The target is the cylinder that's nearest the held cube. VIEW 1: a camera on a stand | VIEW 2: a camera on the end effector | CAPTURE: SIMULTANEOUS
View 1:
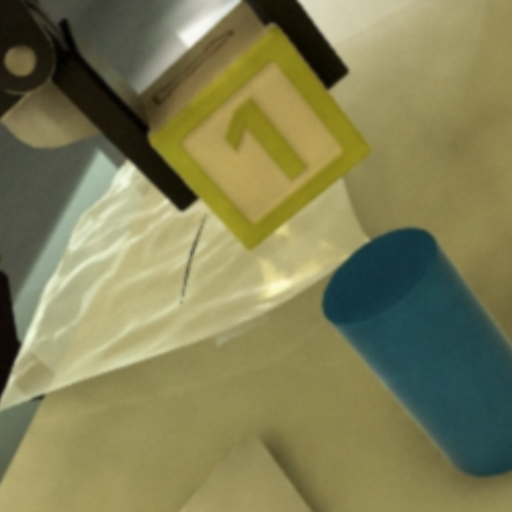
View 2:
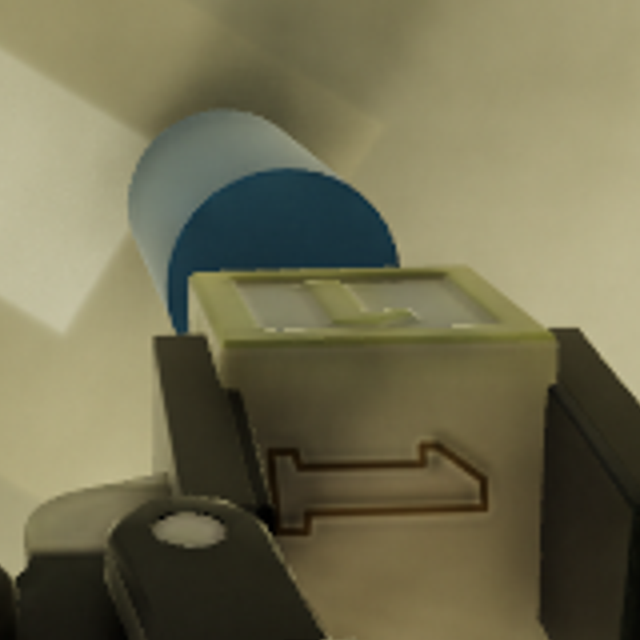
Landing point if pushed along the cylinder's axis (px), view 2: (278,331)
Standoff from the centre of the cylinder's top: 33.6 mm
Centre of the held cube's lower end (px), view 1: (293,178)
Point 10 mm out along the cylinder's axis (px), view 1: (351,244)
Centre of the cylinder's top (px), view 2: (284,286)
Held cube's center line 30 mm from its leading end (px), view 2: (391,499)

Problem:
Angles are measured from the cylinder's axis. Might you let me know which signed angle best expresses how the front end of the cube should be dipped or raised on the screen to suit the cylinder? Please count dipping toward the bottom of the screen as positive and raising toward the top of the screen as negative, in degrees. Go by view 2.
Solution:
-2°

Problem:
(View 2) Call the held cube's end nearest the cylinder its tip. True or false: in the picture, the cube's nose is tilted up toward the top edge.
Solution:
False
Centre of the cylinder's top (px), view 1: (375,274)
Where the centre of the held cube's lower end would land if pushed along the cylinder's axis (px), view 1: (381,288)
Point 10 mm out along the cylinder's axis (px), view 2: (298,304)
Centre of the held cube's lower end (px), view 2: (331,409)

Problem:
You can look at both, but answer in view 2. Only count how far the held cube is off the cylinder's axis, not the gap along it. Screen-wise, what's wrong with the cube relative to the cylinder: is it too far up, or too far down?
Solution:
It's too far down on the screen.

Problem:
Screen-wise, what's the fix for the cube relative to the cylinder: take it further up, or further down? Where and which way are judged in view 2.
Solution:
Take it further up on the screen.
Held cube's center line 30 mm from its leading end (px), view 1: (198,65)

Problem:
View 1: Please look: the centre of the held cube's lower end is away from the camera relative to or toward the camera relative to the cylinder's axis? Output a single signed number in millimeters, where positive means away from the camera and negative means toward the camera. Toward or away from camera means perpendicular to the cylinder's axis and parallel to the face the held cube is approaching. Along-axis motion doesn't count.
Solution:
-5.6

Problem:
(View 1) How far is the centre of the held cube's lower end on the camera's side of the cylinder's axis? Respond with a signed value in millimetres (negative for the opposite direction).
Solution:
5.6
